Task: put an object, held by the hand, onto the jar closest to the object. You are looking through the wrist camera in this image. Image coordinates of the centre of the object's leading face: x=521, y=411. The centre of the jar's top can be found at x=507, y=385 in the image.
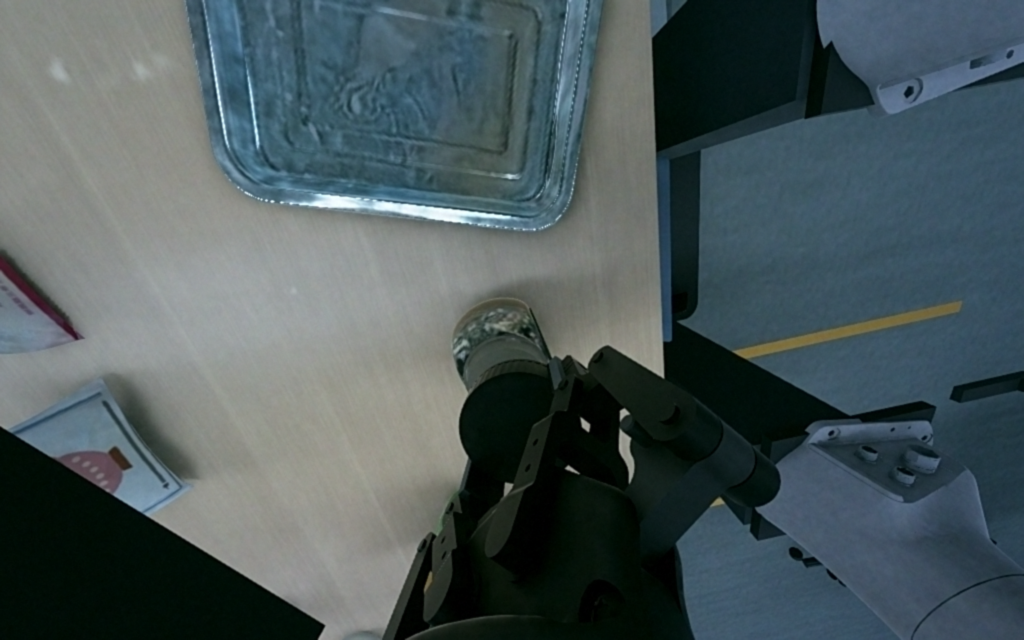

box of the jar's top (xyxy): [467, 348, 547, 418]

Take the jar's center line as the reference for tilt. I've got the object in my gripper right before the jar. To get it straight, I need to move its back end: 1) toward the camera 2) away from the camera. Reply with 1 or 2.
2

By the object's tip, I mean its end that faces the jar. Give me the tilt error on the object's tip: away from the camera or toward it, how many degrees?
Away from the camera, 9°

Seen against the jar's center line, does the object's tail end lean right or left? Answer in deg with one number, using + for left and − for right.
8
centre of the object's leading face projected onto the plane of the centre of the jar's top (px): x=515, y=379
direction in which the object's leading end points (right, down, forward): [0.07, -0.19, 0.98]

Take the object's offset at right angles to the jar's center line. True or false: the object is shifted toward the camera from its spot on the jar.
True

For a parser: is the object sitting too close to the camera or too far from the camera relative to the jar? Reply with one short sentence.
It is too close to the camera.
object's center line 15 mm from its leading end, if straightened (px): x=524, y=429
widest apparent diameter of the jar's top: 80 px
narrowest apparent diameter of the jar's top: 69 px

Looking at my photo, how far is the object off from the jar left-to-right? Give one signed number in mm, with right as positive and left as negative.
+6 mm

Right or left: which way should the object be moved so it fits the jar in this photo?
left
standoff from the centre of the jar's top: 35 mm
